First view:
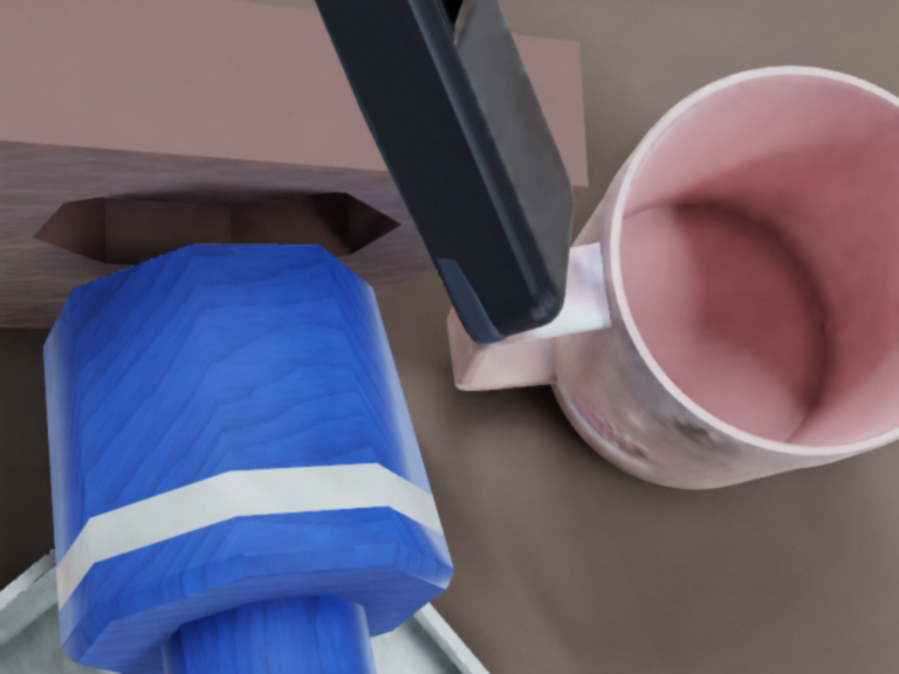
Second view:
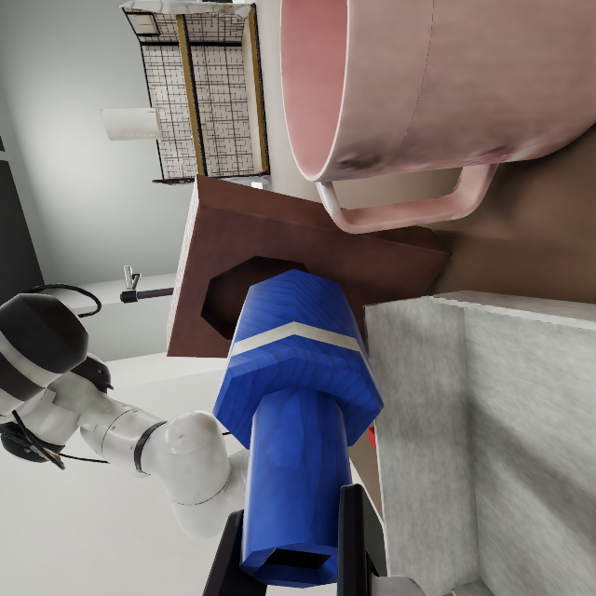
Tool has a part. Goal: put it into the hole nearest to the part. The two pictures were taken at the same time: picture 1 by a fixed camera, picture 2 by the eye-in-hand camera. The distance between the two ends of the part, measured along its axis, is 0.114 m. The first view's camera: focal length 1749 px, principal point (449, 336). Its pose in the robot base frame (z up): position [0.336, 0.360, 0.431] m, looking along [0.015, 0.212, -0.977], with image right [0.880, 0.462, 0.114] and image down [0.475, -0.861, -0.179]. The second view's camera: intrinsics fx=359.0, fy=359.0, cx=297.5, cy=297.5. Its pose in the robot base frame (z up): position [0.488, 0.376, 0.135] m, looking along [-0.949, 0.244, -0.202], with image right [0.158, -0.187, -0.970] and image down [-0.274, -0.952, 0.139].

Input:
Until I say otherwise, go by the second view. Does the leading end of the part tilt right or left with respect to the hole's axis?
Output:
Right
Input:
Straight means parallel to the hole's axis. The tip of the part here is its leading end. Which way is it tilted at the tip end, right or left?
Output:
right
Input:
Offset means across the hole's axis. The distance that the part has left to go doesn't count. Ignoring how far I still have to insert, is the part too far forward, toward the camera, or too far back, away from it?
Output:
It's too far back.
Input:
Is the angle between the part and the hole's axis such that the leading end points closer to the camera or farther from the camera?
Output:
Farther
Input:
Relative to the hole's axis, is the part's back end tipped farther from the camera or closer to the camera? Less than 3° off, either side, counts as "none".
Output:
Closer
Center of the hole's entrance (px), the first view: (218, 230)
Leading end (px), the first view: (209, 315)
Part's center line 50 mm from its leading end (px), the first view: (251, 562)
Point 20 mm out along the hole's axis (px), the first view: (220, 337)
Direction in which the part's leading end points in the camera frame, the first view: [-0.21, -0.90, 0.38]
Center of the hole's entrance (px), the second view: (262, 303)
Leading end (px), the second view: (296, 318)
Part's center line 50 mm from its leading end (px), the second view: (297, 391)
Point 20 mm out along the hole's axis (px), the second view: (268, 330)
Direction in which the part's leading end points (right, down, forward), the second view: [-0.02, -0.59, 0.81]
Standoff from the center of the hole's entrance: 13 mm
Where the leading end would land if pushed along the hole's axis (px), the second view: (290, 302)
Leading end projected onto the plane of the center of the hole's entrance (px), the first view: (207, 251)
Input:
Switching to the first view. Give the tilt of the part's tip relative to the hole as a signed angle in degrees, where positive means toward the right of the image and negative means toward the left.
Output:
-8°
